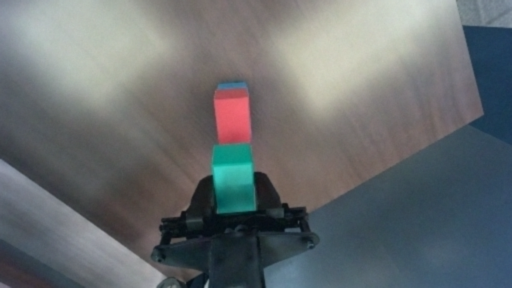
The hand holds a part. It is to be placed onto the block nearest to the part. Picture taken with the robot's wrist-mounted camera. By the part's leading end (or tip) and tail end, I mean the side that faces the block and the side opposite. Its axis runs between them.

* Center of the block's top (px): (233, 131)
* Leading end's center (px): (234, 172)
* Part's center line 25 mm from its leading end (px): (234, 192)
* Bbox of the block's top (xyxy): [213, 96, 252, 162]
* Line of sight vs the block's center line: 24°
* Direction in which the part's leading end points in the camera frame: [-0.09, -0.53, 0.84]
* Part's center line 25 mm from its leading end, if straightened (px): (234, 190)
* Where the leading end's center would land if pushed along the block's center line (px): (234, 161)
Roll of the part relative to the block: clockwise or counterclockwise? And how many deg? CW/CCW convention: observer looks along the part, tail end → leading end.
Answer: 0°
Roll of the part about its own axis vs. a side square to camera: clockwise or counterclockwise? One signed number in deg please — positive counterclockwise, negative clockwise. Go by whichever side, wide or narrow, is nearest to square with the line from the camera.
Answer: 3
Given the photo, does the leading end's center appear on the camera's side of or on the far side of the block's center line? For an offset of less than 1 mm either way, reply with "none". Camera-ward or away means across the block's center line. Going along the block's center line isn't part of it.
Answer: Far side
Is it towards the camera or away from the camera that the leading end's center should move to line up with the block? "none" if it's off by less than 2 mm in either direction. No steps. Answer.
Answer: Towards
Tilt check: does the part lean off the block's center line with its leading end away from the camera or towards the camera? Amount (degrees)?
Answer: Towards, 5°
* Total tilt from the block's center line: 5°
